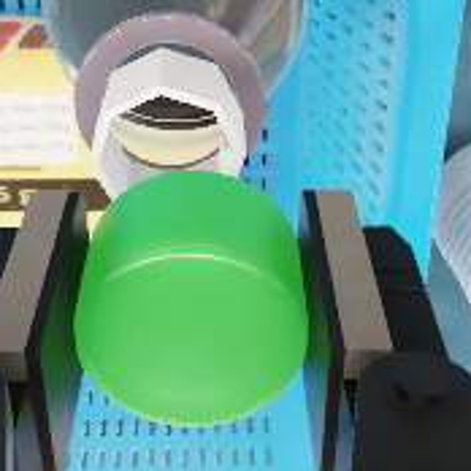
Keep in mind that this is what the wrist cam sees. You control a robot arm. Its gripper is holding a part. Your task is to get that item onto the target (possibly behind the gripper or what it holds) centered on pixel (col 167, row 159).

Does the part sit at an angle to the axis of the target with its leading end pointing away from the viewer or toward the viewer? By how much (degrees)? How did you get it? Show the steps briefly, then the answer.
Leading end at (194, 263)
10 mm back along its center line: (192, 304)
If it were straight, that would be at (194, 304)
The difference has a component of 0.0 px toward the viewer
At about 5.93 px/mm, that's 0.0 / 5.93 = 0.0 mm
Its tail end leans asin(0.0 / 10) = 0° that way
So: 0°
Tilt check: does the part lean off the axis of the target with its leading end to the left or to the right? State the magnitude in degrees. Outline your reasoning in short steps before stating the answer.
Leading end at (194, 263)
10 mm back along its center line: (192, 304)
If it were straight, that would be at (194, 304)
The difference has a component of 1.6 px to the left
At about 7.33 px/mm, that's 1.6 / 7.33 = 0.2 mm
Its tail end leans asin(0.2 / 10) = 1° that way, so its leading end points to the right
So: right, 1°
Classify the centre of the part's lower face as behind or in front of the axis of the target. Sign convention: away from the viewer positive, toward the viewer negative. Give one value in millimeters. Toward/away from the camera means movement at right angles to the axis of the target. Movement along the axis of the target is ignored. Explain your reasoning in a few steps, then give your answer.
Leading end at (194, 263), target at (167, 159)
Gap along the axis ≈ 22.1 mm
Pushed straight on, it lands at (194, 189)
Its miss has a component of 28.5 px away from the viewer
Scale that way ≈ 5.45 px/mm
Offset = 28.5 / 5.45 = 5.2 mm
So: 5.2
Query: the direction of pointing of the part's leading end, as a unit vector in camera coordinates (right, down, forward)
[0.01, -0.57, 0.82]
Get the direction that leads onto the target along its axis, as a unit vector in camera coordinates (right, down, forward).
[-0.02, -0.57, 0.82]
